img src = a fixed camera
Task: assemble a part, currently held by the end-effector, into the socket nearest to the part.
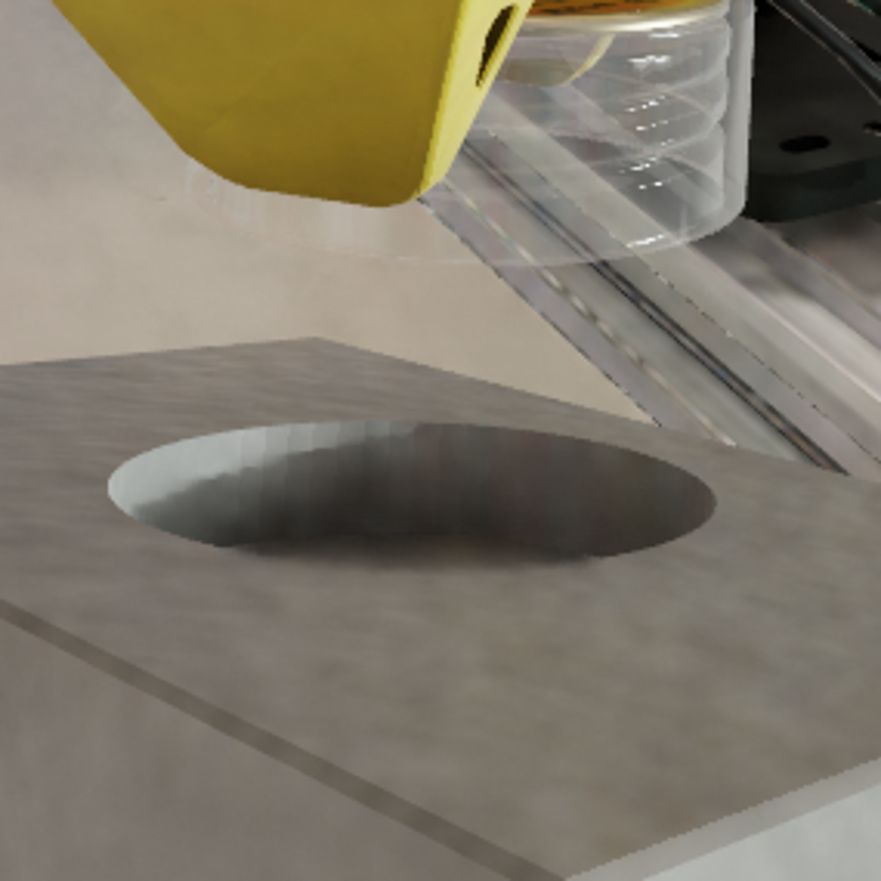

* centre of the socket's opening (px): [420, 484]
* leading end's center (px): [471, 187]
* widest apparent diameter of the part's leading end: 559 px
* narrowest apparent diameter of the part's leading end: 142 px
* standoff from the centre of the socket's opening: 22 mm
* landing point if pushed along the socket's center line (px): [449, 492]

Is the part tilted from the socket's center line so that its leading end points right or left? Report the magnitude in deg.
right, 2.0°

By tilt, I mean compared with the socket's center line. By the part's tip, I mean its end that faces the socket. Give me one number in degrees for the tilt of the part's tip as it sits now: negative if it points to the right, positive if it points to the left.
-2.0°

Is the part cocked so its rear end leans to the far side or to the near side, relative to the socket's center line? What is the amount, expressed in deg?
near side, 9.6°

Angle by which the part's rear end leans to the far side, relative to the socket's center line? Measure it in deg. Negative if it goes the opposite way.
-9.6
